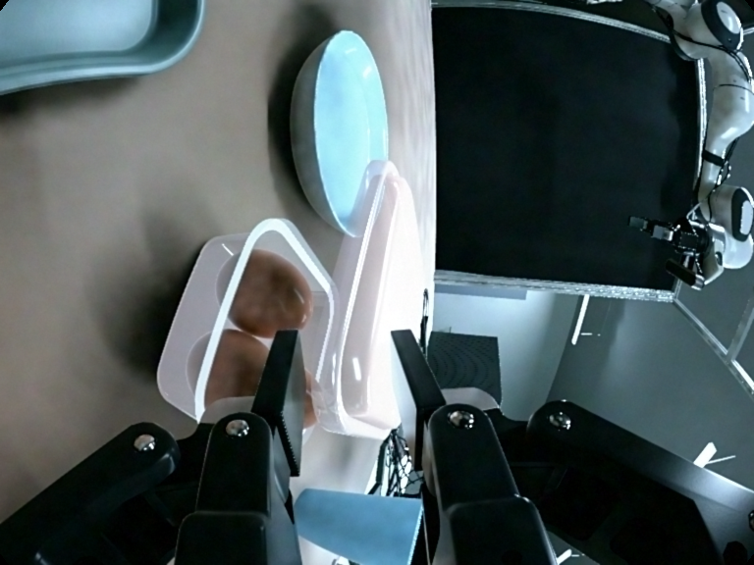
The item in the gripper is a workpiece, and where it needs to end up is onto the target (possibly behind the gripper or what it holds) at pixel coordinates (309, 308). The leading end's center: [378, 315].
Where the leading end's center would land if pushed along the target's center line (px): [311, 307]
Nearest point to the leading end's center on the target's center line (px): [376, 316]

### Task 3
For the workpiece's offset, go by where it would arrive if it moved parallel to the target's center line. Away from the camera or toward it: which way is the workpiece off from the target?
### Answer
away

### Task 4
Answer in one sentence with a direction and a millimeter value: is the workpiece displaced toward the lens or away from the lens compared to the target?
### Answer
It is displaced 2.7 mm away from the lens.
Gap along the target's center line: 30.7 mm

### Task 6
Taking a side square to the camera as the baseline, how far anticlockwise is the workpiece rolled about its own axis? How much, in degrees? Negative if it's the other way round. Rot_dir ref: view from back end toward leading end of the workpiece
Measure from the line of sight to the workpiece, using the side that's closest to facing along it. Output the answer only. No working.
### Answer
-23

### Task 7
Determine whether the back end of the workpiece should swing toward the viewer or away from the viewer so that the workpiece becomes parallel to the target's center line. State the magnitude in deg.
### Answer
0 degrees
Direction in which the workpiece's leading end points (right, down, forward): [-0.96, -0.06, 0.26]

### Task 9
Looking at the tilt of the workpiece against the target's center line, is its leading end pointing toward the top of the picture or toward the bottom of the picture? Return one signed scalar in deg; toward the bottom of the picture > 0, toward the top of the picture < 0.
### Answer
1
